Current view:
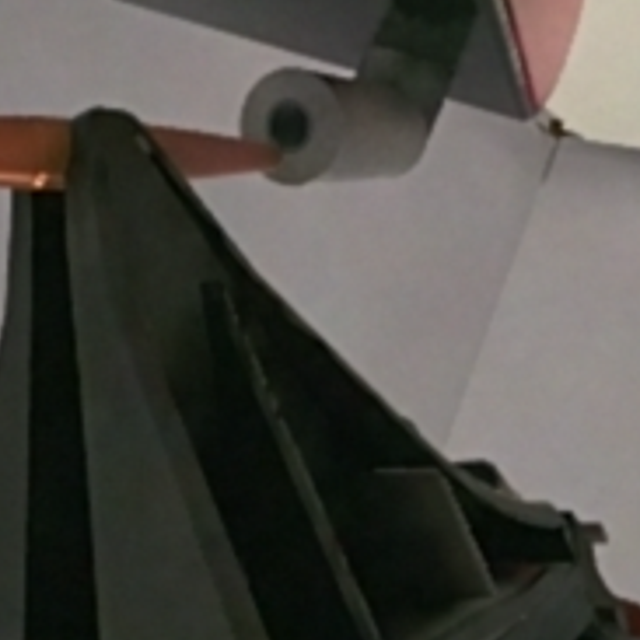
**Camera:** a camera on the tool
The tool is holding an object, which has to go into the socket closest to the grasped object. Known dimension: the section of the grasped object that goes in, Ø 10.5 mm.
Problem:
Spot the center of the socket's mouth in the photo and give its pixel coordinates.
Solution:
[288, 125]
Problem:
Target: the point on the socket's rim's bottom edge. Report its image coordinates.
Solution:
[288, 149]
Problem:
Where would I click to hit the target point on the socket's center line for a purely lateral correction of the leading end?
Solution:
[286, 125]
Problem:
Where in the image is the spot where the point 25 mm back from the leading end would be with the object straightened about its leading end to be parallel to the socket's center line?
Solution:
[216, 157]
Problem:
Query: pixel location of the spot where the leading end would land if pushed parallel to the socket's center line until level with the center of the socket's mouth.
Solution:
[276, 157]
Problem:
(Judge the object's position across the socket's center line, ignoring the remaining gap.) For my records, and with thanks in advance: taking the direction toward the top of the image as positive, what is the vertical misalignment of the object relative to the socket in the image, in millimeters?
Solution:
-8 mm
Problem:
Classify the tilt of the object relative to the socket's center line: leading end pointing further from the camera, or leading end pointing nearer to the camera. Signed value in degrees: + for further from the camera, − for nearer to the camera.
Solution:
0
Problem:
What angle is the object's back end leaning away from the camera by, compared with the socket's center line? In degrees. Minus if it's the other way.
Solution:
0
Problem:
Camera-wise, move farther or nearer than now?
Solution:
Nearer
